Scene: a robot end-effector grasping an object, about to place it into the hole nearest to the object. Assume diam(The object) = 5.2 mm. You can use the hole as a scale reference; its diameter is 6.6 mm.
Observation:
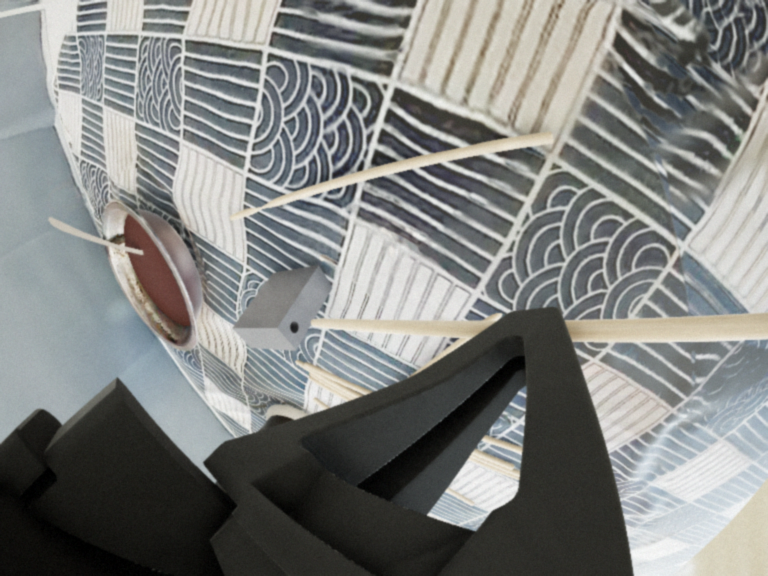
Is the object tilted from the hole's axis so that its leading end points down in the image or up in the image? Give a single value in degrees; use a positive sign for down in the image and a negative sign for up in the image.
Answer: -2
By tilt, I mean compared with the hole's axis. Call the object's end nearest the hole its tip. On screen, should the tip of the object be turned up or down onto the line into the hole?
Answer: down
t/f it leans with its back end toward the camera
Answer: true
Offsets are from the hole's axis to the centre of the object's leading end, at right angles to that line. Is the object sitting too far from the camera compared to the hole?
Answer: Yes
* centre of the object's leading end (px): [313, 322]
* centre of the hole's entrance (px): [294, 327]
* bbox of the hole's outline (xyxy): [290, 321, 298, 333]
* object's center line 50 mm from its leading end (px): [366, 325]
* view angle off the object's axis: 26 deg
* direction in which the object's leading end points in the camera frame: [-0.61, 0.06, 0.79]
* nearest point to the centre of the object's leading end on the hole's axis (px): [307, 327]
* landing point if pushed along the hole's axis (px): [300, 323]
